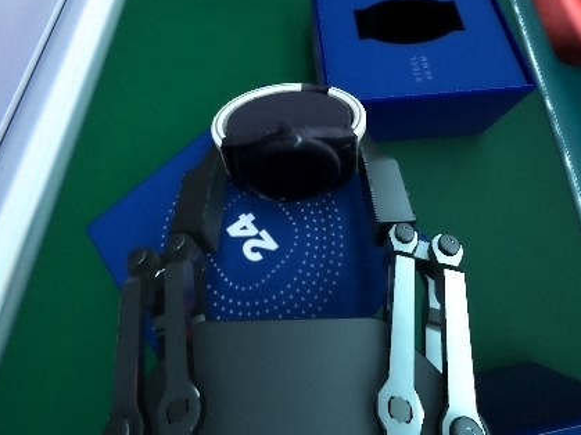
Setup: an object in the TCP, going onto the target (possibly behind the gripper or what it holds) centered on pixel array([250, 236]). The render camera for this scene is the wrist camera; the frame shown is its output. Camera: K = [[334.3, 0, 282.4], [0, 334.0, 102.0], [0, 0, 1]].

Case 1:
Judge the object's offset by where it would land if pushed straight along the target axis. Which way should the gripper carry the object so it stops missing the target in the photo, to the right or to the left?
It should carry it to the left.

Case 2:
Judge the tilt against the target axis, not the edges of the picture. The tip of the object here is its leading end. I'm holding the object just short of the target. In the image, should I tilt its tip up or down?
Up

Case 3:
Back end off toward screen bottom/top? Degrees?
Toward screen top, 24°

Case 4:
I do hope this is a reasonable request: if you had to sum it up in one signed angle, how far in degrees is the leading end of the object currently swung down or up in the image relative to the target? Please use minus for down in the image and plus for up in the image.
-24°

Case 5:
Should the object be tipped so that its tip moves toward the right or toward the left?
Its tip should move toward the left.

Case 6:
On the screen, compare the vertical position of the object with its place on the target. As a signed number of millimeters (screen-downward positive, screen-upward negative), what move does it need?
+16.0 mm

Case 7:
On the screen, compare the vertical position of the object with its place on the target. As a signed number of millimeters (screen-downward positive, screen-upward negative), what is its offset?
-16.0 mm

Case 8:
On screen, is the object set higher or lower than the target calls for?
higher
